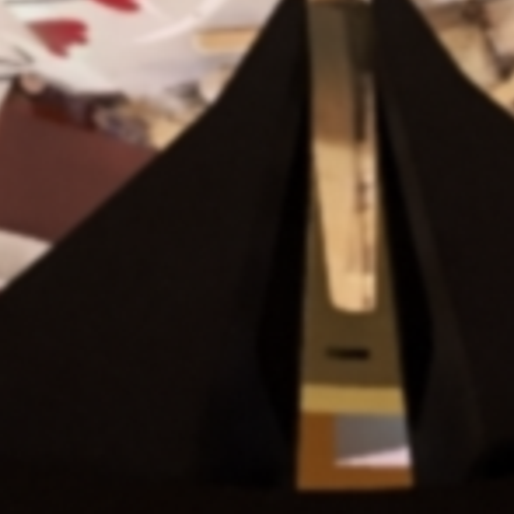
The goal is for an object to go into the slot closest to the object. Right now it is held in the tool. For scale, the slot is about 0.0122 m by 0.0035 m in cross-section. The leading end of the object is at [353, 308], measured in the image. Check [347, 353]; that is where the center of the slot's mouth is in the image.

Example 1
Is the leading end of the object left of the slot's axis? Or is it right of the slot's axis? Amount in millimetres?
Left, 3.0 mm
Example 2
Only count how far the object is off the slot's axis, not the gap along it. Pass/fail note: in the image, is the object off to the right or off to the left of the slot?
Off to the left
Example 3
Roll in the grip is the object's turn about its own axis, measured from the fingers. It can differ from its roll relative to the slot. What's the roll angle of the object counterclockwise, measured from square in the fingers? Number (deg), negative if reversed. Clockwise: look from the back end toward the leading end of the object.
-11
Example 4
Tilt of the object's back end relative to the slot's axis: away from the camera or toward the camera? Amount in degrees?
Toward, 5°
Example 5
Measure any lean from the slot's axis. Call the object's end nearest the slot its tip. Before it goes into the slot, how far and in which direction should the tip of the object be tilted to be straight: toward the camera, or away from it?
5° toward the camera
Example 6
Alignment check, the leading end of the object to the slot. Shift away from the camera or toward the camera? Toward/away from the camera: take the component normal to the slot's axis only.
Toward
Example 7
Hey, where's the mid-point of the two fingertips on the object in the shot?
[339, 10]
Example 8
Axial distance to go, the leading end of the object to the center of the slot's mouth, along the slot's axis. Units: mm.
Unclear at this size: roughly 17 to 42 mm. A closer look would settle it.
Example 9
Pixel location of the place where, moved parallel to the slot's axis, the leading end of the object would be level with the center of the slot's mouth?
[339, 345]
